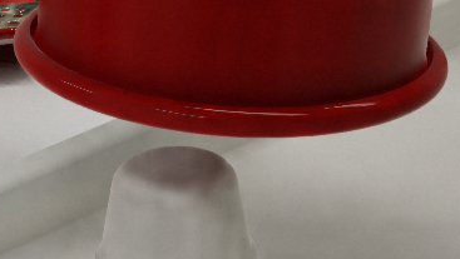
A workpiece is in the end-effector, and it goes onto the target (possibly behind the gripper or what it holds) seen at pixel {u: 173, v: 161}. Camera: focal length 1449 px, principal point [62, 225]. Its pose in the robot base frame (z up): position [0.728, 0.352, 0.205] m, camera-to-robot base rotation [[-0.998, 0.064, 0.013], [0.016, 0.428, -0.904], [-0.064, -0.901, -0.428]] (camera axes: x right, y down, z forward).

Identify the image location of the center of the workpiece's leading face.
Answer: [226, 61]

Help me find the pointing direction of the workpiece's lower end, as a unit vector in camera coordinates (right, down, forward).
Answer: [-0.03, 0.90, 0.44]

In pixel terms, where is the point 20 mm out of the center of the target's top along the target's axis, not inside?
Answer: [171, 78]

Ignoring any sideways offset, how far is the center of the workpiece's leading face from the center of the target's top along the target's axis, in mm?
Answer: 24.1 mm

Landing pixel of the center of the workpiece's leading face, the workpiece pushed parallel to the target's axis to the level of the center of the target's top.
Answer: [228, 164]

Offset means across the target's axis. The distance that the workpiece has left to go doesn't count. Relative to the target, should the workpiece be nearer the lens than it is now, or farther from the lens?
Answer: Farther

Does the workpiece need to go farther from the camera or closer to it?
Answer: Farther from the camera, by 2.3 mm.

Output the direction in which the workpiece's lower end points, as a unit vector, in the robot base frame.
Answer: [0.10, -0.01, -1.00]

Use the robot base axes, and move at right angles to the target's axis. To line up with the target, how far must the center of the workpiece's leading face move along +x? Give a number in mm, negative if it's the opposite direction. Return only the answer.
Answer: 11.8

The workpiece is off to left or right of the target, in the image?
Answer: Right

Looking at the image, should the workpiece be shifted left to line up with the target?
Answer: Yes

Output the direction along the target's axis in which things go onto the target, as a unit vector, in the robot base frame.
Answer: [0.00, 0.00, -1.00]

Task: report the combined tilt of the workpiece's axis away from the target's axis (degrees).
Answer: 5°
